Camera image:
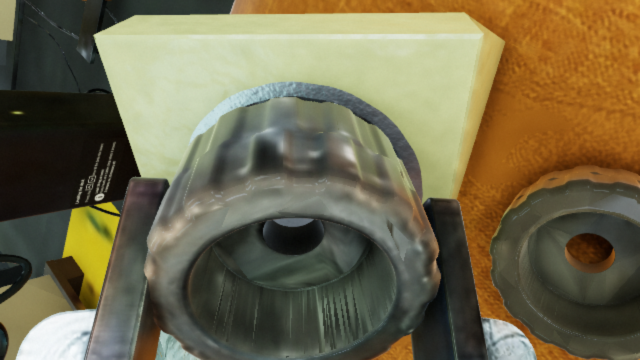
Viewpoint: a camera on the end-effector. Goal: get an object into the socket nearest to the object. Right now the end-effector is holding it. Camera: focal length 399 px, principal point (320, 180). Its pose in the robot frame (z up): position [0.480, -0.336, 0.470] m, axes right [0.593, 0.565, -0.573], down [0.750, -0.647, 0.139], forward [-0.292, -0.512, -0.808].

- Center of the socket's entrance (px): (300, 196)
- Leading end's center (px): (293, 205)
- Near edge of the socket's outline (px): (324, 100)
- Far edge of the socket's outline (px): (283, 266)
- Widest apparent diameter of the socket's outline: 213 px
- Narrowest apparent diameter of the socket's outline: 170 px
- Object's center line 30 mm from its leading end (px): (294, 297)
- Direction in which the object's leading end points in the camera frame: [-0.06, -0.56, 0.83]
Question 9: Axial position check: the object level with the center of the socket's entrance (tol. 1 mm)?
No
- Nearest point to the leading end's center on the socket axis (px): (293, 229)
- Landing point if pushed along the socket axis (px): (301, 173)
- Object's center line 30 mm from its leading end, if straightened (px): (270, 297)
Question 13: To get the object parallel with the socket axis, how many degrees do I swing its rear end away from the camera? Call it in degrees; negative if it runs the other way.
3
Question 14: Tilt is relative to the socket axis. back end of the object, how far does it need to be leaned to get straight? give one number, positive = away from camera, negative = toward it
+3°
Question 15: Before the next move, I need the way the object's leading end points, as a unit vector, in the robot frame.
[-0.70, -0.10, -0.71]
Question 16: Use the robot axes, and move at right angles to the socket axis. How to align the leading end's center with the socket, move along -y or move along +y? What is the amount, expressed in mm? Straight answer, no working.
-y, 7.1 mm
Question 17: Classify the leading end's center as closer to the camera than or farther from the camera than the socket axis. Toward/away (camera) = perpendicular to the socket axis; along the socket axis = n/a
Closer
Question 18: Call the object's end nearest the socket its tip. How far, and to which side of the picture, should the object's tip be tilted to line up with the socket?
9° to the right
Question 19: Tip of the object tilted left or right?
Left
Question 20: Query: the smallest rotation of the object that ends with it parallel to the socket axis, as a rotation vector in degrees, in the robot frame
[4, -7, -3]
